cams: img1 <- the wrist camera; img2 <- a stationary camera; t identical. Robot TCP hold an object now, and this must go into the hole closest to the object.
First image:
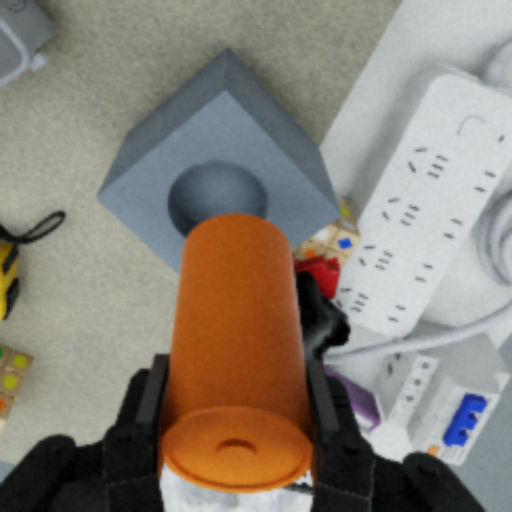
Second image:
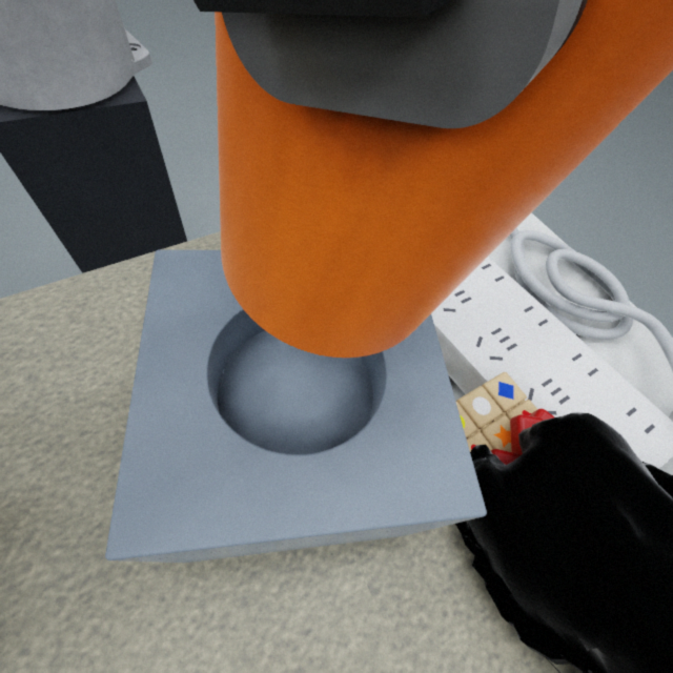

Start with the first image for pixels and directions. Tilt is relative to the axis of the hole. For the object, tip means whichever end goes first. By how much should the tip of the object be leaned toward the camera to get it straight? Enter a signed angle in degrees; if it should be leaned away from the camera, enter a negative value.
-9°

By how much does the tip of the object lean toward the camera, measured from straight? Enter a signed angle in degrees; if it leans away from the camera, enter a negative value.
9°

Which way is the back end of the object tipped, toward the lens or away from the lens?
Away from the lens

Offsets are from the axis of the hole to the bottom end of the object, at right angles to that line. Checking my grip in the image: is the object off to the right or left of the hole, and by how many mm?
Right, 9.8 mm

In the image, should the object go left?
Yes
